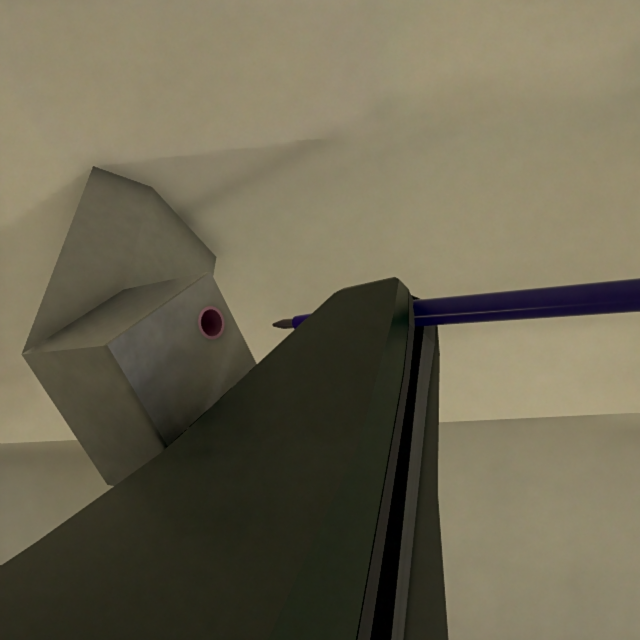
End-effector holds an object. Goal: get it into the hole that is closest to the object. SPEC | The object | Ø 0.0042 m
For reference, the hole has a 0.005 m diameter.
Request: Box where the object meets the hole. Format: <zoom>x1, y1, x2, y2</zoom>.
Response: <zoom>160, 230, 340, 410</zoom>
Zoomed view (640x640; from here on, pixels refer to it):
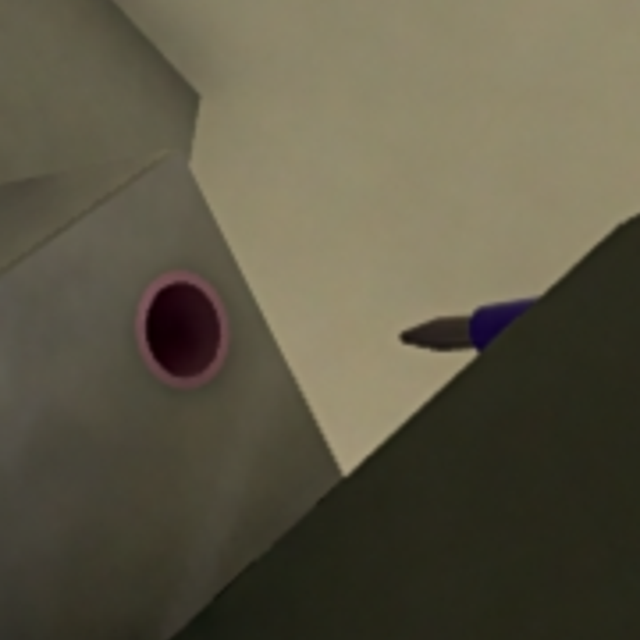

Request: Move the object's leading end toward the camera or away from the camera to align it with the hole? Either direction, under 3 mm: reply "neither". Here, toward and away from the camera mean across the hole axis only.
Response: Toward

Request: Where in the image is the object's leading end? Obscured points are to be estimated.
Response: (404, 337)

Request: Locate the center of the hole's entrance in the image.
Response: (183, 329)

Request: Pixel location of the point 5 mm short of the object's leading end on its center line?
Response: (478, 331)

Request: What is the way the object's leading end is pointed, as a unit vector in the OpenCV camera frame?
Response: [-0.79, 0.07, 0.62]

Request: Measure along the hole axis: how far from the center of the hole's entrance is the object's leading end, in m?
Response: 0.0095 m

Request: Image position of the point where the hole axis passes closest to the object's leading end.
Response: (310, 314)

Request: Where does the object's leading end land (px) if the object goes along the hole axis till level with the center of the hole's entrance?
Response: (277, 351)

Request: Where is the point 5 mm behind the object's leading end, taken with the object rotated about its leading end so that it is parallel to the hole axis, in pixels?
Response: (476, 329)
